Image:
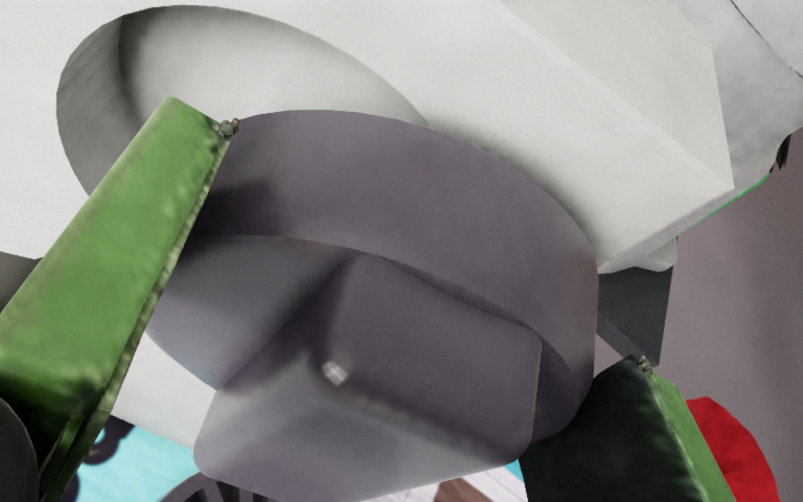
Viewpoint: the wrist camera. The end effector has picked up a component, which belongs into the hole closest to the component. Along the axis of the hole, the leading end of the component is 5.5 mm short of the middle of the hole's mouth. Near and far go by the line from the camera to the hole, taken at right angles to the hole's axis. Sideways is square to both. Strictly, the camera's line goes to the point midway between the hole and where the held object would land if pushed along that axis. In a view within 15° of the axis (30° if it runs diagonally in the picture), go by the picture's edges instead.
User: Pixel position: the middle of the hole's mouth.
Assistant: (262, 202)
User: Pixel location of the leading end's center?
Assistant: (377, 267)
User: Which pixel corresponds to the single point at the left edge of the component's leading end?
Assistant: (169, 190)
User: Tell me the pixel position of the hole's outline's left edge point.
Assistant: (56, 118)
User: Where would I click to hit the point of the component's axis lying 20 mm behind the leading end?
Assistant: (340, 395)
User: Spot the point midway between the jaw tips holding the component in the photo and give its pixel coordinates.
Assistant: (403, 300)
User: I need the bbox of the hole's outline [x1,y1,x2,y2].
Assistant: [56, 6, 469, 326]
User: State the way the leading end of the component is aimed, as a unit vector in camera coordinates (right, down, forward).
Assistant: [0.22, -0.81, 0.55]
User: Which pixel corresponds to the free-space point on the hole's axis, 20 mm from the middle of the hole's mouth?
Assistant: (208, 308)
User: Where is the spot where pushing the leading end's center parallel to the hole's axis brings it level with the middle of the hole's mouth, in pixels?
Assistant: (386, 240)
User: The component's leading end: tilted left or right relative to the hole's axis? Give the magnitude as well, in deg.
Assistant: left, 2°
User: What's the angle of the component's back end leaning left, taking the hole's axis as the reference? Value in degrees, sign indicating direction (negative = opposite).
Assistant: -2
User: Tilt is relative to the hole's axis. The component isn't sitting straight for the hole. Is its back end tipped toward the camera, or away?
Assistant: Away
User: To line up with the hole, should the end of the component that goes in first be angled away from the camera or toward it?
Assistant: away
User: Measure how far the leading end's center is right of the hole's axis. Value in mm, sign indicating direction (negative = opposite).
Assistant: 19.3
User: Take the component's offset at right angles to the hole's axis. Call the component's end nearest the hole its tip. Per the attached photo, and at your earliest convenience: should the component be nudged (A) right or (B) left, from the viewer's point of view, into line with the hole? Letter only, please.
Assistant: B
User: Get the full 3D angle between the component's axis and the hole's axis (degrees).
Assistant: 6°
